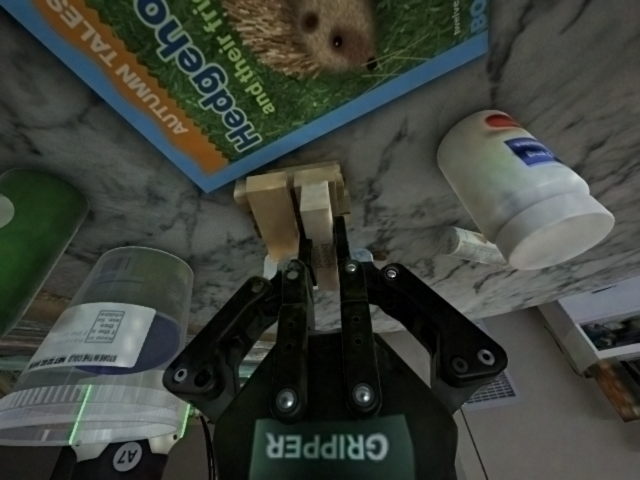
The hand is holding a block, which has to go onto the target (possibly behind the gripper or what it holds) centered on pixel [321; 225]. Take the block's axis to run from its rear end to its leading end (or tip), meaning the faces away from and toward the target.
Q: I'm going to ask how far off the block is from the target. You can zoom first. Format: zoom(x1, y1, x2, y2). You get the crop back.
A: zoom(210, 110, 380, 280)
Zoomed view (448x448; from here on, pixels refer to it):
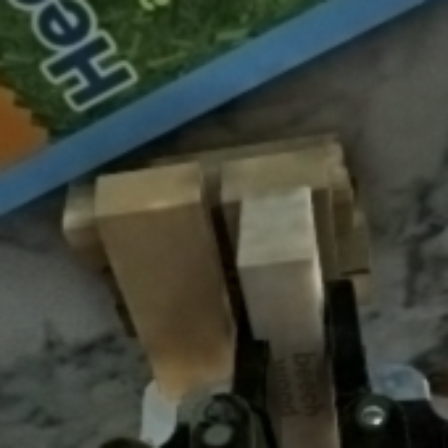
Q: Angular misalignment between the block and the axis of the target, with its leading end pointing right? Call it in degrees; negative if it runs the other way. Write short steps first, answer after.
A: Leading end at (296, 312)
20 mm back along its center line: (296, 369)
If it were straight, that would be at (305, 374)
The difference has a component of 7.9 px left
At about 4.22 px/mm, that's 7.9 / 4.22 = 1.9 mm
Its rear end leans asin(1.9 / 20) = 5° that way, so its leading end points right
So: 5
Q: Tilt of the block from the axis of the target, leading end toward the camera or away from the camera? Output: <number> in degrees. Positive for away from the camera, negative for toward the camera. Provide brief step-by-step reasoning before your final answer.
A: Leading end at (296, 312)
20 mm back along its center line: (296, 369)
If it were straight, that would be at (305, 374)
The difference has a component of 5.1 px toward the camera
At about 2.55 px/mm, that's 5.1 / 2.55 = 2.0 mm
Its rear end leans asin(2.0 / 20) = 6° that way, so its leading end points away from the camera
So: 6
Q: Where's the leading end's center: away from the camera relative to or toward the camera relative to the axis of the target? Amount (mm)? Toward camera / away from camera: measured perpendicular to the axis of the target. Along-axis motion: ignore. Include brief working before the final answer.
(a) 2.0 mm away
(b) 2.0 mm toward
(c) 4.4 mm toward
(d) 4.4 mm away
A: Leading end at (296, 312), target at (294, 305)
Gap along the axis ≈ 6.7 mm
Pushed straight on, it lands at (293, 293)
Its miss has a component of 11.5 px toward the camera
Scale that way ≈ 2.59 px/mm
Offset = 11.5 / 2.59 = 4.4 mm
So: c
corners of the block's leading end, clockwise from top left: (240, 192), (309, 184), (338, 403), (286, 407)
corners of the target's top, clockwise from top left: (218, 202), (331, 183), (349, 381), (266, 393)
